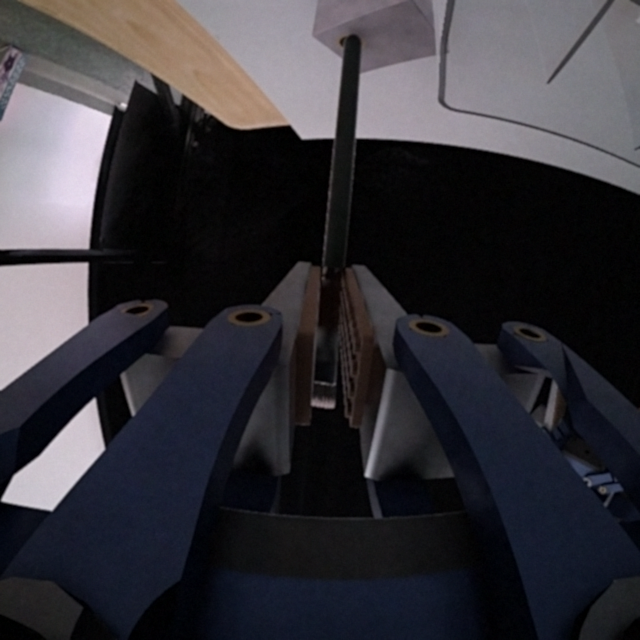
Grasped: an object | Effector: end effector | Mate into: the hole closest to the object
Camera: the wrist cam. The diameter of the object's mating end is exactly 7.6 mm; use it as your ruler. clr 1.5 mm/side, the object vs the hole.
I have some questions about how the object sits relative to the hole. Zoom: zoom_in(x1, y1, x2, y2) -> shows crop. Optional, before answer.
zoom_in(320, 0, 420, 100)
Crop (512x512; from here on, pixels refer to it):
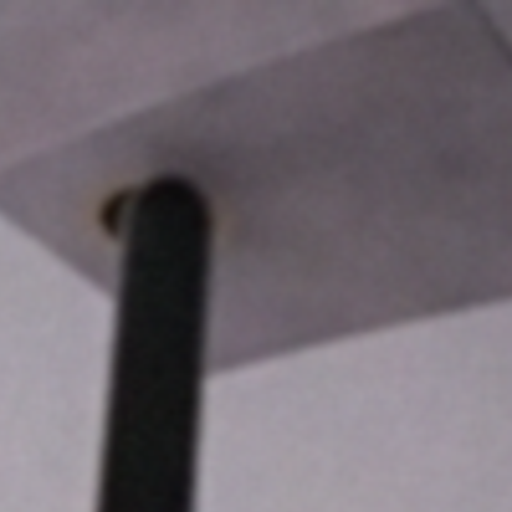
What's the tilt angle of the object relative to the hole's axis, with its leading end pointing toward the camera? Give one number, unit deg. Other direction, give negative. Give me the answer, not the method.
-2
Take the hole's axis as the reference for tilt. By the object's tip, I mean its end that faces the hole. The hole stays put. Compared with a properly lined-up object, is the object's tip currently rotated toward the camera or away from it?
The tip is rotated 2° away from the camera.
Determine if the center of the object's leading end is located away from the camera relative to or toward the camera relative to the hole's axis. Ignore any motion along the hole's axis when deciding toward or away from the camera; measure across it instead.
toward
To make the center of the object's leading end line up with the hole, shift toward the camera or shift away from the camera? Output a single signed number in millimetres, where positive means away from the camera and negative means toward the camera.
+7.5
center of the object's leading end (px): (172, 180)
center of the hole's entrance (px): (159, 220)
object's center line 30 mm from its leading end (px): (151, 438)
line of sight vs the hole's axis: 48 degrees
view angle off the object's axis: 44 degrees
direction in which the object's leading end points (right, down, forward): [0.09, -0.99, -0.12]
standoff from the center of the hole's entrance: 1.5 mm
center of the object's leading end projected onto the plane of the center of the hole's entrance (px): (173, 168)
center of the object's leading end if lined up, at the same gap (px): (158, 231)
